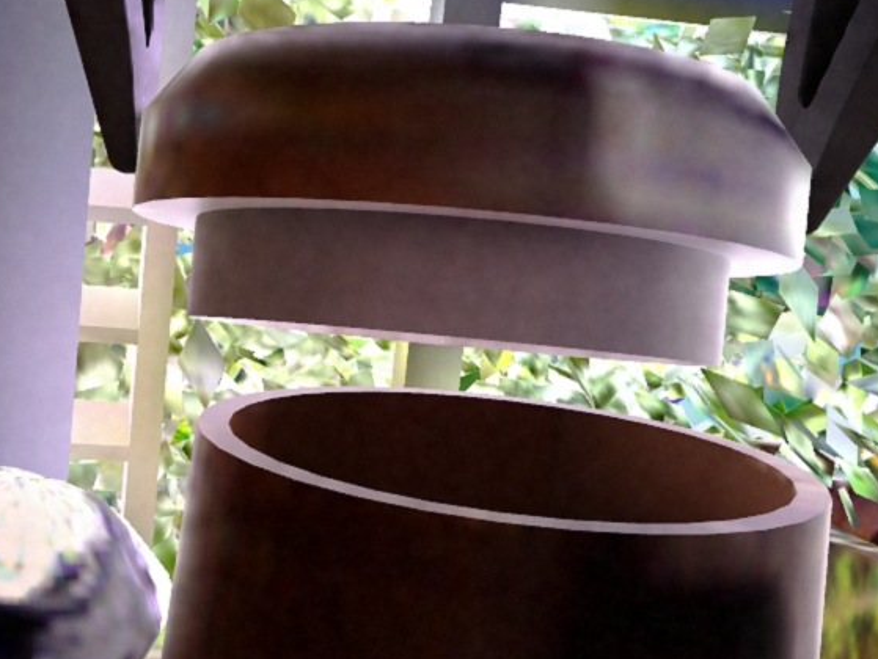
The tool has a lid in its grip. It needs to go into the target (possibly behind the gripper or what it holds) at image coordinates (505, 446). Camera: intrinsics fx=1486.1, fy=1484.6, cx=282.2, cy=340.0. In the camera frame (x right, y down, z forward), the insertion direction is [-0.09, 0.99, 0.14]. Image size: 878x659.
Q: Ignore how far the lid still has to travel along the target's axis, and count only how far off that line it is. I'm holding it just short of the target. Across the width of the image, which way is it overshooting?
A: To the left.

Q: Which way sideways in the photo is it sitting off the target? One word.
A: left

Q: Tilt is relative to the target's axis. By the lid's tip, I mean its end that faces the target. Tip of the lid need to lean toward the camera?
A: No

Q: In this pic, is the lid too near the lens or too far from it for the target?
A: Too near

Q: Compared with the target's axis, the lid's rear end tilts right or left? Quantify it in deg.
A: 1° left

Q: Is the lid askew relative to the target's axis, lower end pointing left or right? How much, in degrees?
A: 1° right
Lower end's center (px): (448, 341)
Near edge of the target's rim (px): (505, 514)
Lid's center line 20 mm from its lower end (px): (463, 183)
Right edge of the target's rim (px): (793, 481)
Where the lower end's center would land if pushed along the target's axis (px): (437, 446)
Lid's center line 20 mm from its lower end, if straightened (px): (466, 182)
